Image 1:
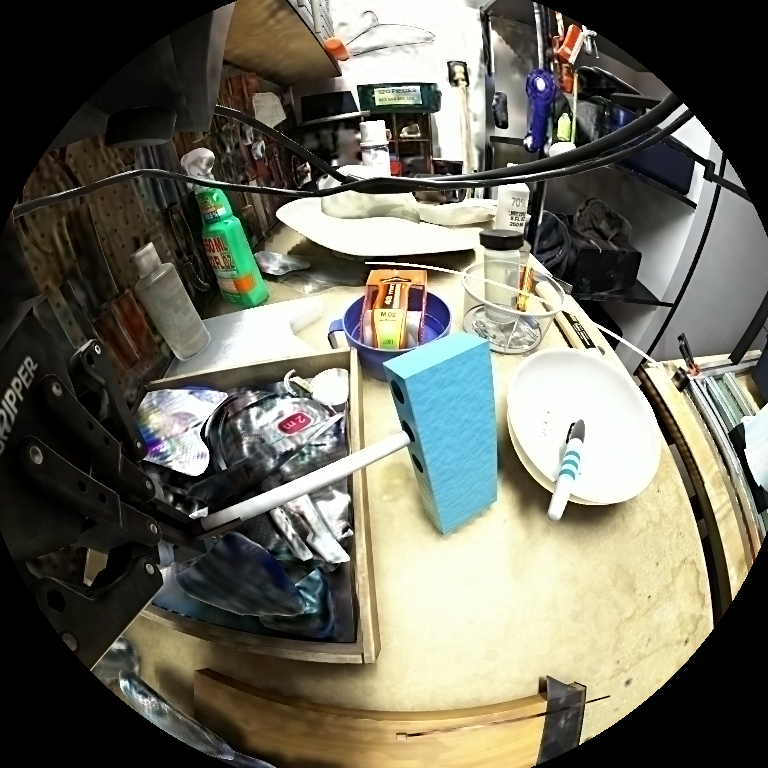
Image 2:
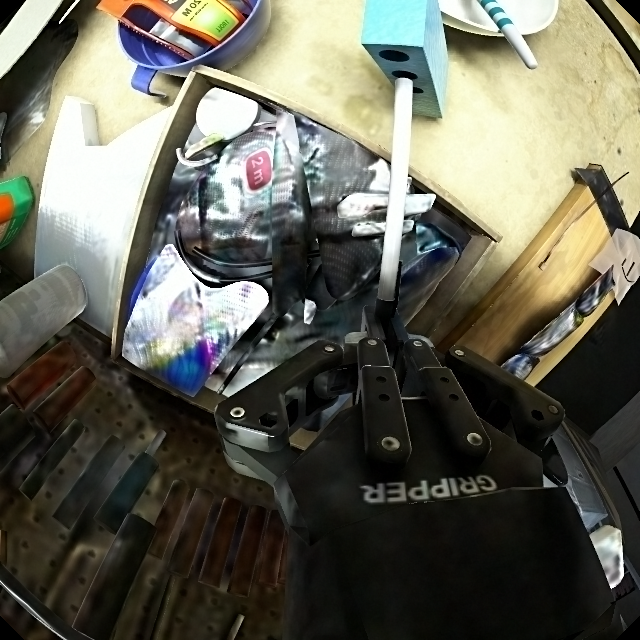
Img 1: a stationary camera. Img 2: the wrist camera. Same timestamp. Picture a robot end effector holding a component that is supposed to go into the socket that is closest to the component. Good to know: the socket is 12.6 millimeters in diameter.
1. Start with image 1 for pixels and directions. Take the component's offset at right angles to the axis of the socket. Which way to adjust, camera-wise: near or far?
Near.
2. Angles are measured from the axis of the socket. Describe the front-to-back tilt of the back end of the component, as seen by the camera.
Leaning toward the camera
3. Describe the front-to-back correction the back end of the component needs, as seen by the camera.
Leaning away from the camera
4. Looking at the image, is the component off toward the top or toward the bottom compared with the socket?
It's off toward the bottom of the image.
